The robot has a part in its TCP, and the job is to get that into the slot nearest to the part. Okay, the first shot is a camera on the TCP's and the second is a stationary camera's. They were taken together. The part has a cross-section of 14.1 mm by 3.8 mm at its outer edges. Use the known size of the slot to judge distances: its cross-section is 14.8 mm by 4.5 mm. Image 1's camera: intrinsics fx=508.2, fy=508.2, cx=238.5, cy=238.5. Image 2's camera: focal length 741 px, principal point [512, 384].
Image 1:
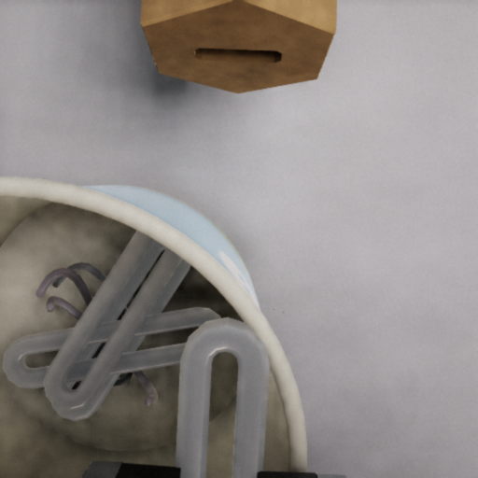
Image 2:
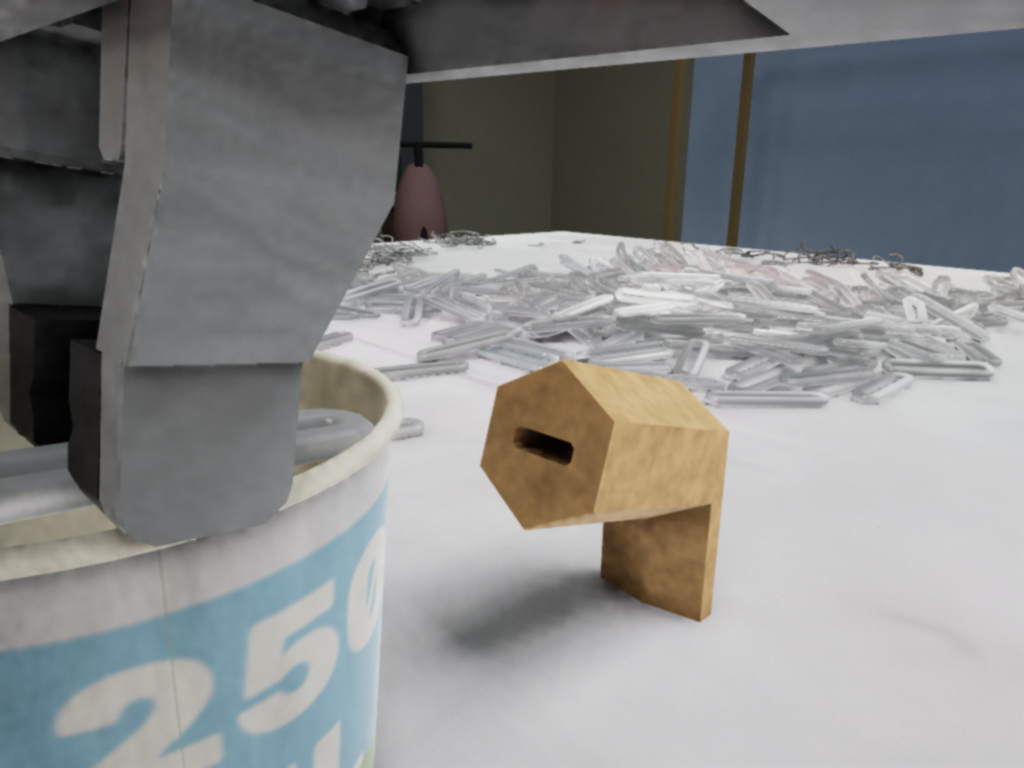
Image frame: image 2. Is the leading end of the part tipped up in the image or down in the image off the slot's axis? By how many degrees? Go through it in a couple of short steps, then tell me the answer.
Leading end at [364, 425]
30 mm back along its center line: [158, 459]
If it were straight, that would be at [165, 413]
The difference has a component of 46.4 px down in the image
At about 8.35 px/mm, that's 46.4 / 8.35 = 5.6 mm
Its back end leans asin(5.6 / 30) = 11° that way, so its leading end points up in the image
Answer: 11 deg up

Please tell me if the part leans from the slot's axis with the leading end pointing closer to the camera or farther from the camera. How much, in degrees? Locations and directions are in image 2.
4 deg closer

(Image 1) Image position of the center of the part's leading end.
[227, 318]

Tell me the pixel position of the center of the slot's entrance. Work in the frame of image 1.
[238, 55]

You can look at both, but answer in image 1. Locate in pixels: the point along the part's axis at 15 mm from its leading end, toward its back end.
[222, 409]

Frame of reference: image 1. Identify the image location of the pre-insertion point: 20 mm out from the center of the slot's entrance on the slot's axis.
[233, 170]

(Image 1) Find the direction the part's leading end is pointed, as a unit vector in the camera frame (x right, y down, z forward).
[0.06, -0.99, -0.10]

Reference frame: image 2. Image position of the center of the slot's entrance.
[542, 445]

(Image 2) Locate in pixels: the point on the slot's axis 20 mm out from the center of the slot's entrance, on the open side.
[472, 442]

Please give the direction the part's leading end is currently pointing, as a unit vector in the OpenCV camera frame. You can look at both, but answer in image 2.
[0.69, -0.10, 0.72]

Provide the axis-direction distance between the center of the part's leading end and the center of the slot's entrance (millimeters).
44.3

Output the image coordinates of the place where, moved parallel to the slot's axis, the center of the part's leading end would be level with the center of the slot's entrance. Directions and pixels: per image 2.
[544, 435]

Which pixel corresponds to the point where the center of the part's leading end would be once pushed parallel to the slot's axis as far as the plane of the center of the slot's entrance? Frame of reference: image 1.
[237, 50]

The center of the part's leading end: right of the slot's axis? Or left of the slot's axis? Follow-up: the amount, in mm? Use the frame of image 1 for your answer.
0.1 mm left
